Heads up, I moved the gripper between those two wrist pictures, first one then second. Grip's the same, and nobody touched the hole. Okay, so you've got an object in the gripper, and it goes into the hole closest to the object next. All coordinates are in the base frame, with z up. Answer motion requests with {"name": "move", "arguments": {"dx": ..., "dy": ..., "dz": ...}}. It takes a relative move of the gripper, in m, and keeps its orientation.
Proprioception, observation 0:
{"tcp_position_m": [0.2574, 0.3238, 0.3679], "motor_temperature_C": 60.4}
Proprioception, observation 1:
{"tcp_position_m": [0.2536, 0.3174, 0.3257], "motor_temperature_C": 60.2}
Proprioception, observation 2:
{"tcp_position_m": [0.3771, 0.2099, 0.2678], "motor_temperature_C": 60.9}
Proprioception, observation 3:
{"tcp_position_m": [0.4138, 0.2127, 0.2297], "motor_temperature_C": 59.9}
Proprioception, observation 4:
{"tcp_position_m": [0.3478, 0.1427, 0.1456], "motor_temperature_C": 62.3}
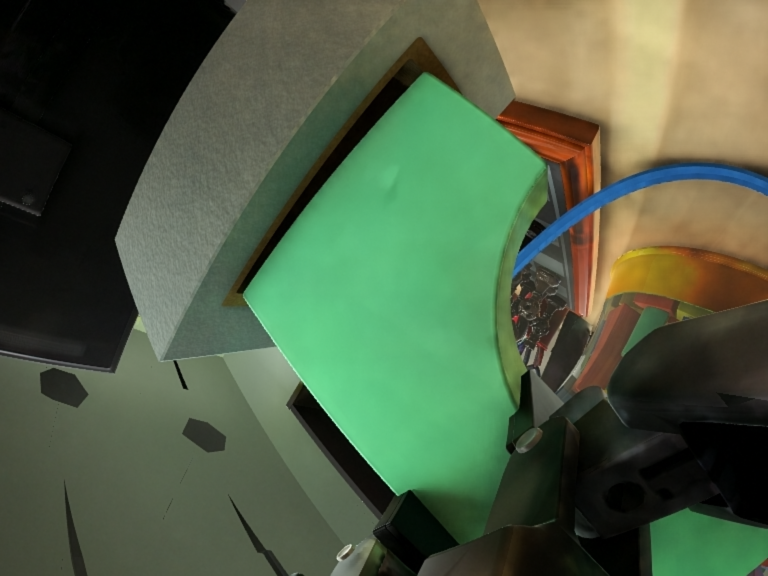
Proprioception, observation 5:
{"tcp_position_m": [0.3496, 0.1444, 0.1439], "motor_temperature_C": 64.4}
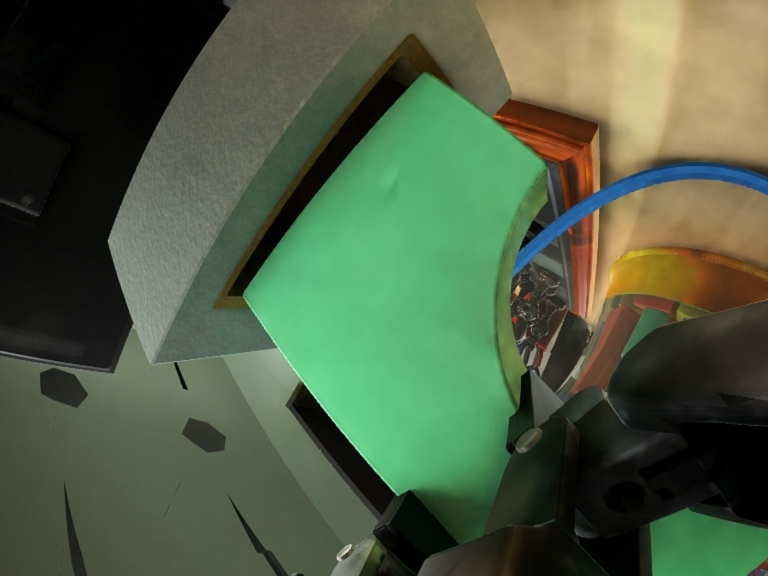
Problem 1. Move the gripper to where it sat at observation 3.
{"name": "move", "arguments": {"dx": 0.0642, "dy": 0.0683, "dz": 0.0858}}
